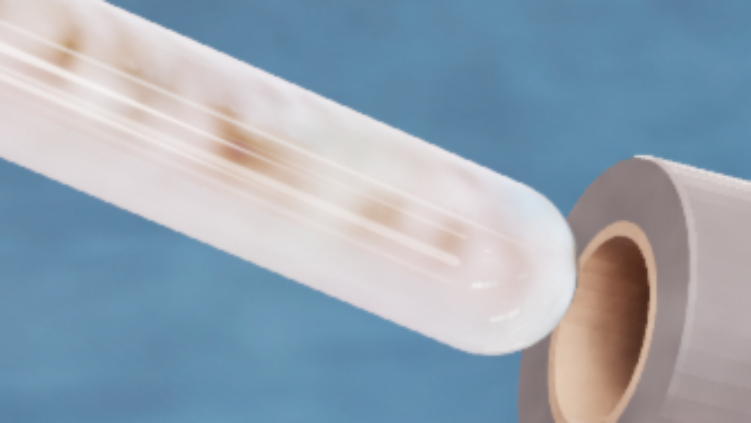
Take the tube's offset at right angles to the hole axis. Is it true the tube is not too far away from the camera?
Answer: Yes
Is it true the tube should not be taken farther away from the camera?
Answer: No
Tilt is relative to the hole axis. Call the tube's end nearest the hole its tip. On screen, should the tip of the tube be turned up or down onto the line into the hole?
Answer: up
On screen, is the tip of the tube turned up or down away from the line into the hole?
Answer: down
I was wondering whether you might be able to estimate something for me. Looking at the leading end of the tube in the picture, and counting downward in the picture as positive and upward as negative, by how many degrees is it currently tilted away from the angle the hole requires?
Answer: +8°
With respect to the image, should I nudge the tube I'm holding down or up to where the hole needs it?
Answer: down
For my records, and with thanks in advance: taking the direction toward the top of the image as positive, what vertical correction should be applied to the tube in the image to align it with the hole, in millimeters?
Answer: -2.1 mm
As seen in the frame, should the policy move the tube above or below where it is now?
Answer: Below
